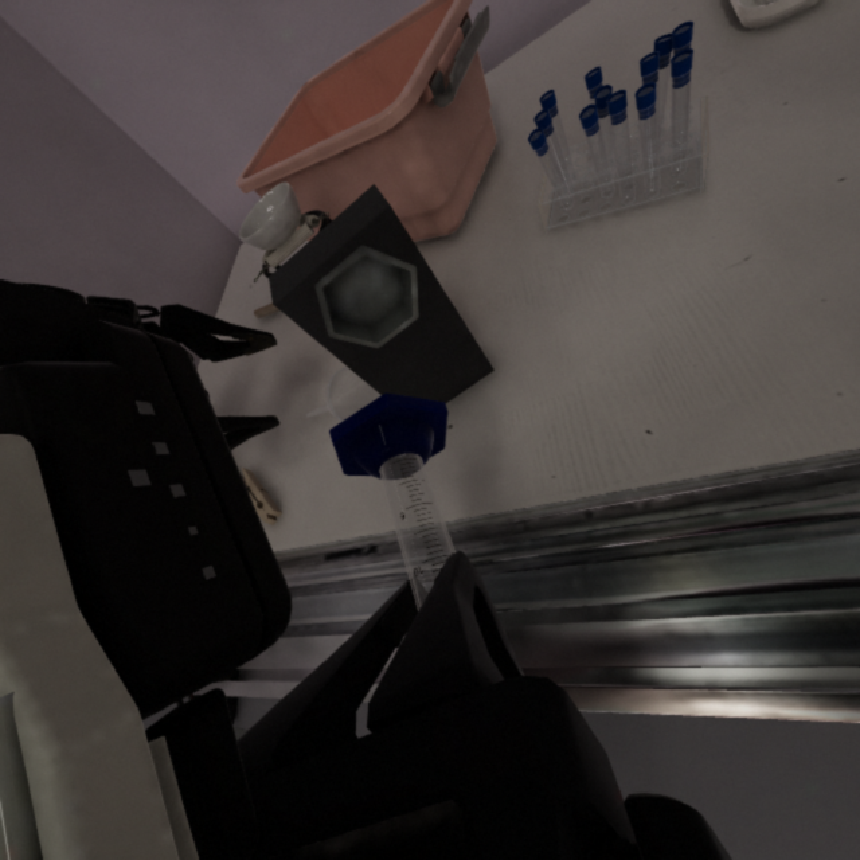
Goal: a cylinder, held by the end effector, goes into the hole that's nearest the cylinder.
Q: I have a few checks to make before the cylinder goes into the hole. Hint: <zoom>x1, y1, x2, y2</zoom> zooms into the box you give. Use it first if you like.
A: <zoom>40, 110, 560, 630</zoom>
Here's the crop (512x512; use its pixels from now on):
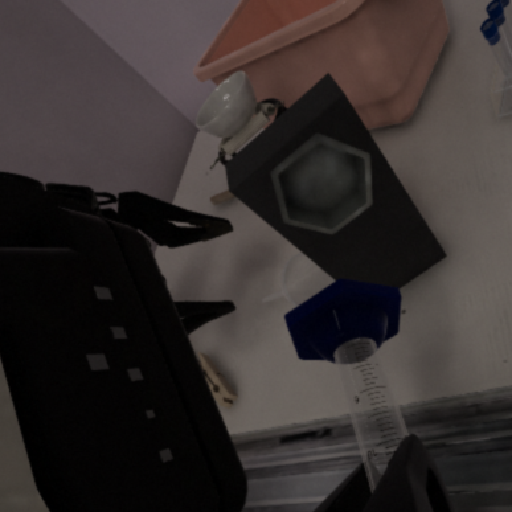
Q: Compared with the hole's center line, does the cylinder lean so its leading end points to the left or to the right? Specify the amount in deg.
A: Right, 3°
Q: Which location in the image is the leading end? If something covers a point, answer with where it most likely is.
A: (345, 320)
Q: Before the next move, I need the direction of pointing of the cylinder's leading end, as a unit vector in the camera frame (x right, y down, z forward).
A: [-0.31, -0.77, 0.56]
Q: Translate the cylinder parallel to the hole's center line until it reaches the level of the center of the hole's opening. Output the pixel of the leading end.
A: (299, 197)
